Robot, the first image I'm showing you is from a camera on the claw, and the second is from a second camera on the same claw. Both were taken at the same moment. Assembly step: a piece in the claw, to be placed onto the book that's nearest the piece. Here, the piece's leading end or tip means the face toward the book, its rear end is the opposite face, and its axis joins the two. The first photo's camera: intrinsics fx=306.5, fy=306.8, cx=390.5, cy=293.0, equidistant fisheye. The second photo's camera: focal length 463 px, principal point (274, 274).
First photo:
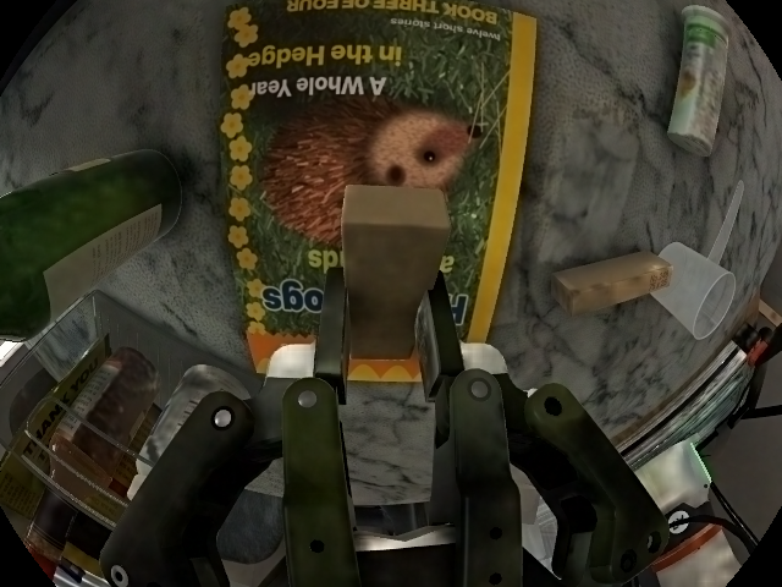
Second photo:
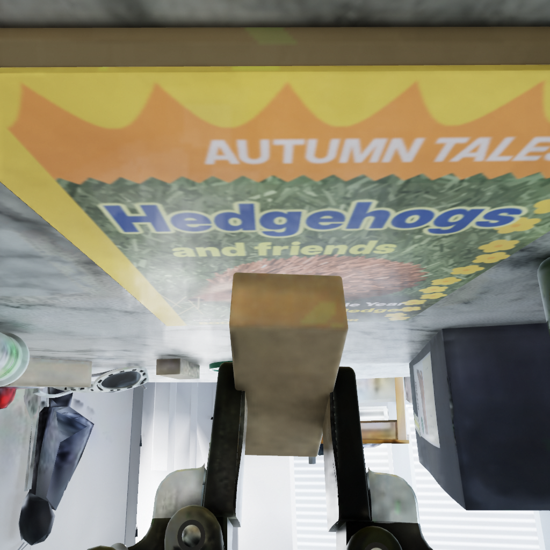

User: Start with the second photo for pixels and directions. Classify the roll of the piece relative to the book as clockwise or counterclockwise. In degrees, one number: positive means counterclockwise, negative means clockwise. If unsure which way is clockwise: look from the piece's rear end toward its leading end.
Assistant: 0.0
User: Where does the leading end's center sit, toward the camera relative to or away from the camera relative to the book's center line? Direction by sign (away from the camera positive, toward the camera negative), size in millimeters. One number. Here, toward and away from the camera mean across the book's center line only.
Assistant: -14.1
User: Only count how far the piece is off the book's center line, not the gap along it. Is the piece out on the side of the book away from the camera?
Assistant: No
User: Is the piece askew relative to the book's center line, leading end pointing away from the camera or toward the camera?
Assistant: Away
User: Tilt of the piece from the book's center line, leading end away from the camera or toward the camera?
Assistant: Away
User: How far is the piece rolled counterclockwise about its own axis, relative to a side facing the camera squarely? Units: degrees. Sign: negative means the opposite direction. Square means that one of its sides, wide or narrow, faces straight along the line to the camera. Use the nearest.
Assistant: -1.9
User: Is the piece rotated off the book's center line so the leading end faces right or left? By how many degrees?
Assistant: Right, 1.0°
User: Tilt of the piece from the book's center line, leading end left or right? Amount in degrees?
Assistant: Right, 1.0°
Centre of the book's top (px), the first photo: (369, 213)
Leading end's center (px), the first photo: (385, 275)
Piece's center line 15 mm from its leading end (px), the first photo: (387, 312)
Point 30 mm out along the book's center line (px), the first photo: (365, 236)
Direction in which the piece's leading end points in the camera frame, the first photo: [-0.04, -0.81, 0.58]
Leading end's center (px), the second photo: (282, 356)
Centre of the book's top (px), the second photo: (299, 271)
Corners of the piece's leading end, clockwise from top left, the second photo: (233, 270), (342, 273), (315, 413), (243, 411)
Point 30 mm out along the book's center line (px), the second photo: (303, 361)
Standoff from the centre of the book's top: 30.0 mm
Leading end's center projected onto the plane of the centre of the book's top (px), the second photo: (279, 259)
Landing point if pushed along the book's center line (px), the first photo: (384, 244)
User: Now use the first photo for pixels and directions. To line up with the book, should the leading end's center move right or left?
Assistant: Left
